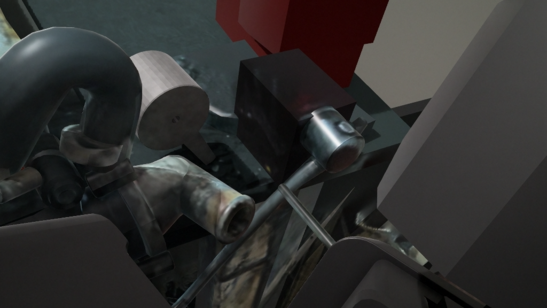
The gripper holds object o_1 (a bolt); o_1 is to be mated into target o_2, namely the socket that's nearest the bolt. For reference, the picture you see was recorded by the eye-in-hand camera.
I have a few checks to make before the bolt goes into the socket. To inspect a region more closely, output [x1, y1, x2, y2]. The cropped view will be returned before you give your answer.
[110, 40, 340, 270]
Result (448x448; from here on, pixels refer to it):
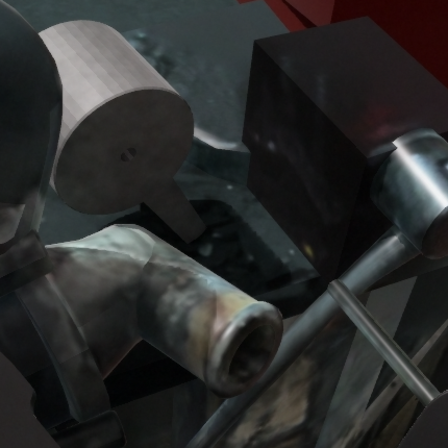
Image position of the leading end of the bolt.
(333, 285)
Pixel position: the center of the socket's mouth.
(128, 154)
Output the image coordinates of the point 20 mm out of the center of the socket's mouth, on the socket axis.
(164, 195)
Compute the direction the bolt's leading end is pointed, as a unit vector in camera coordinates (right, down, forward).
[-0.50, -0.54, 0.67]
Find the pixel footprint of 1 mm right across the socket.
3.4
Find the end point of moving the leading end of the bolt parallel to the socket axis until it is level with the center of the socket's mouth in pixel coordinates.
(160, 102)
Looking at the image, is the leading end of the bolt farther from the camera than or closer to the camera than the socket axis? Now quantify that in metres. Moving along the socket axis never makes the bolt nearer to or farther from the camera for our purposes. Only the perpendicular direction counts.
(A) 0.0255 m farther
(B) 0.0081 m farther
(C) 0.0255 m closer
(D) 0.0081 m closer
D
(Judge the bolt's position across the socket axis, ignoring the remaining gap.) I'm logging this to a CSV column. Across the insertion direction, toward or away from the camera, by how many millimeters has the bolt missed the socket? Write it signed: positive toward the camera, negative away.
8.1
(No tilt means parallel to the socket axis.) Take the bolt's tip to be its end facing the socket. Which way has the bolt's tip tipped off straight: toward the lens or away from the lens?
Away from the lens, by 14°.
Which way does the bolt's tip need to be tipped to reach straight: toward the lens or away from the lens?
Toward the lens, by 14°.
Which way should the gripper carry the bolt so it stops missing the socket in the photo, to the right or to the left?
It should carry it to the left.
